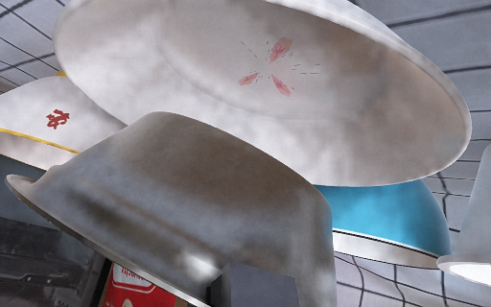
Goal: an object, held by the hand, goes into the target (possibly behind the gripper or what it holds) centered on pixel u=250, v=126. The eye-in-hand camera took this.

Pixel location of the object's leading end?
(238, 164)
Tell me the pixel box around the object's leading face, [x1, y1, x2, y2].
[150, 108, 331, 211]
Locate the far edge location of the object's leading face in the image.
(235, 180)
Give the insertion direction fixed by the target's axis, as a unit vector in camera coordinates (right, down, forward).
[0.25, -0.93, 0.29]
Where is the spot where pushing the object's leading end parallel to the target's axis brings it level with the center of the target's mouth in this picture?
(247, 132)
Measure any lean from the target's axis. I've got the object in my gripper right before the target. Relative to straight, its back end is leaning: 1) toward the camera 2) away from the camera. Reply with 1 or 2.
2
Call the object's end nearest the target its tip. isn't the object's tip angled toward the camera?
yes
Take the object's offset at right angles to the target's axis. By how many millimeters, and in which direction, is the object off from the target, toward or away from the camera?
9.1 mm away from the camera
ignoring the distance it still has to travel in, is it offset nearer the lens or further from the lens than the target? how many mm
further from the lens, 9.1 mm
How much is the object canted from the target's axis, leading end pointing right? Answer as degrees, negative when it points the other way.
13
